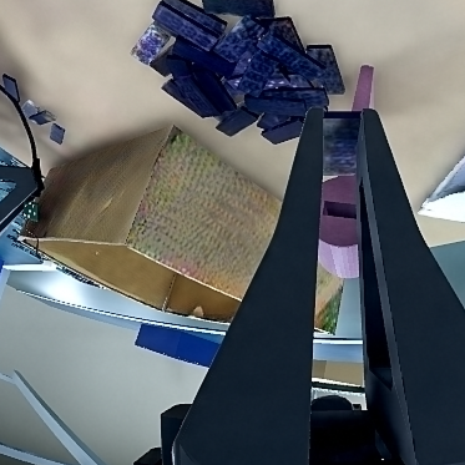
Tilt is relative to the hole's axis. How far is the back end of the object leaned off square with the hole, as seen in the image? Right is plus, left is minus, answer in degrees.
6°

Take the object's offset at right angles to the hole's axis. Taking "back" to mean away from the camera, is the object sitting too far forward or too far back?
too far back

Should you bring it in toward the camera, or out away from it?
In toward the camera

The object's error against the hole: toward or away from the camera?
Away

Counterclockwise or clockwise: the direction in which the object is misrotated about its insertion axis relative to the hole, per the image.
counterclockwise
